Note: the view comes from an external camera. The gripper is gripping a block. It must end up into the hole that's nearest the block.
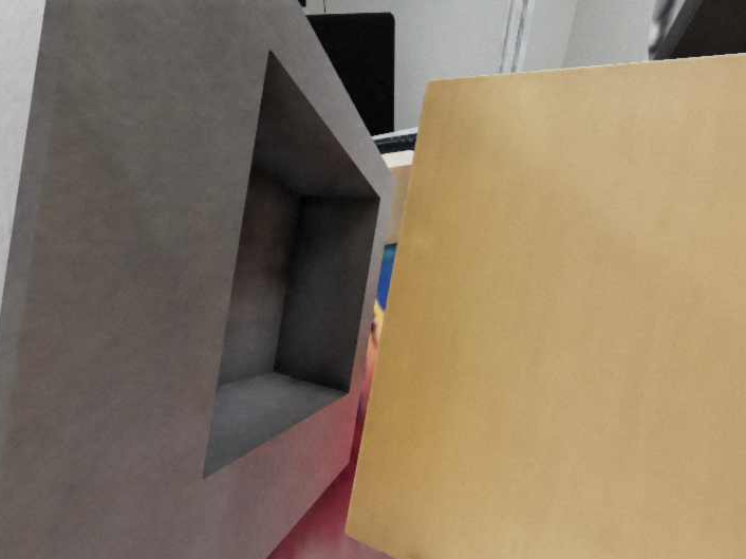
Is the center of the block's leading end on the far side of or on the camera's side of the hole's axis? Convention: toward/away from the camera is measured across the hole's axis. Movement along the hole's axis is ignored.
Far side
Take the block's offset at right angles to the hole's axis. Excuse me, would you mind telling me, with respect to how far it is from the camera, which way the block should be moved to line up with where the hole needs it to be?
Nearer the camera
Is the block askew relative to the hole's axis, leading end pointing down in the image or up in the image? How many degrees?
Up, 1°
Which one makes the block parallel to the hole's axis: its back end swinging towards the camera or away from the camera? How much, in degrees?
0°
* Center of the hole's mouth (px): [324, 286]
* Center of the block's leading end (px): [418, 314]
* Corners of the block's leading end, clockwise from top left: [426, 78], [451, 216], [414, 415], [342, 535]
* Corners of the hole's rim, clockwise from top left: [269, 47], [380, 198], [348, 393], [201, 480]
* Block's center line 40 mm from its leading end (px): [660, 358]
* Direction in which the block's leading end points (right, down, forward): [-0.91, -0.17, 0.37]
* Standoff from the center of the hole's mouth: 2.08 cm
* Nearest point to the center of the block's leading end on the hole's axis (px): [417, 300]
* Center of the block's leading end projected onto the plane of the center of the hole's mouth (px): [329, 299]
